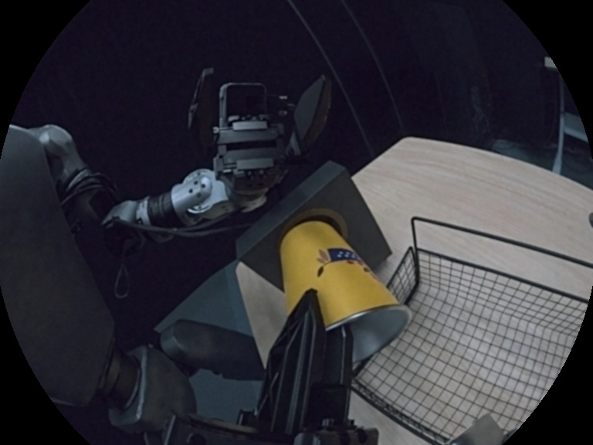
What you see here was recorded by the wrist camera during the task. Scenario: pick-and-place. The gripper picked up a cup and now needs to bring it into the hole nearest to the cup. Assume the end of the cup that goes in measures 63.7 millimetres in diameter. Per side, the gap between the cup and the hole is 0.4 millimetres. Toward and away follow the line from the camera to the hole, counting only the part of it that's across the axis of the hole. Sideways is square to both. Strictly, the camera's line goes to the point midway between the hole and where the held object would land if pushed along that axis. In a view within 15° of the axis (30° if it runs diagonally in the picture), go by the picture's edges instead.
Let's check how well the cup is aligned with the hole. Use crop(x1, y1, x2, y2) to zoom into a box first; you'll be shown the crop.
crop(160, 140, 410, 390)
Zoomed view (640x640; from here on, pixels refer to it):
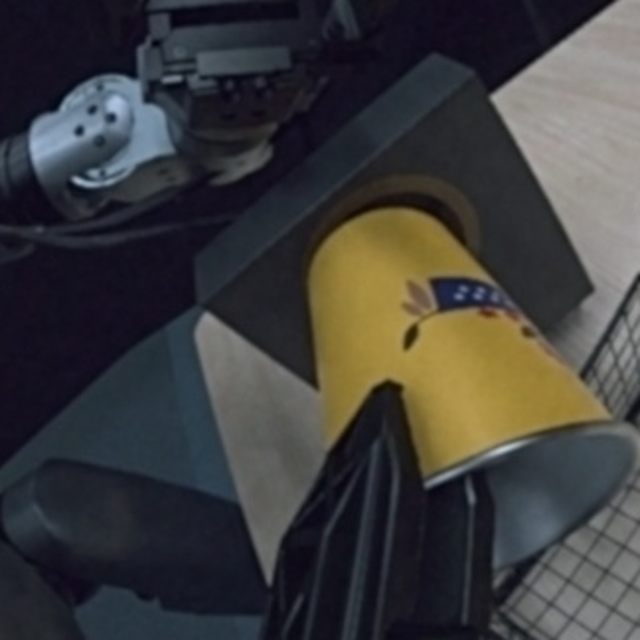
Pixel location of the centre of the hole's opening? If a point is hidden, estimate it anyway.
[395, 263]
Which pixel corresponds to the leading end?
[382, 270]
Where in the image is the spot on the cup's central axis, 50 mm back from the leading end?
[423, 362]
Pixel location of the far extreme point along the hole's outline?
[425, 310]
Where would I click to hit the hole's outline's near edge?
[360, 206]
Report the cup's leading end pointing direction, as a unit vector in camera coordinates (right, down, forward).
[-0.22, -0.51, 0.83]
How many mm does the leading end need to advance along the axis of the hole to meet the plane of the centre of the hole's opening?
7.5 mm
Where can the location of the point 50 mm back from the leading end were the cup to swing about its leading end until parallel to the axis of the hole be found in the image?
[433, 353]
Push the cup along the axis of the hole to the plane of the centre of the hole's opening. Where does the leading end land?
[376, 261]
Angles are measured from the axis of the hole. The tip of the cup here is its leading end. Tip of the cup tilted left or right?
Right
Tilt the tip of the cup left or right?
Left
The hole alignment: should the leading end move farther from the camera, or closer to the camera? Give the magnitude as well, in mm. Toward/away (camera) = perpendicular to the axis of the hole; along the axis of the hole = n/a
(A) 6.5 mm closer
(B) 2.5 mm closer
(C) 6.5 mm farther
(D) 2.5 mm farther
C
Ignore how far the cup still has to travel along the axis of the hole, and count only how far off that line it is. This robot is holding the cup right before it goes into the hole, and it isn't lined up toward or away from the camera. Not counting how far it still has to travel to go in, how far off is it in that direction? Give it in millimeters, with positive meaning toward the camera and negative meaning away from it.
+6.5 mm
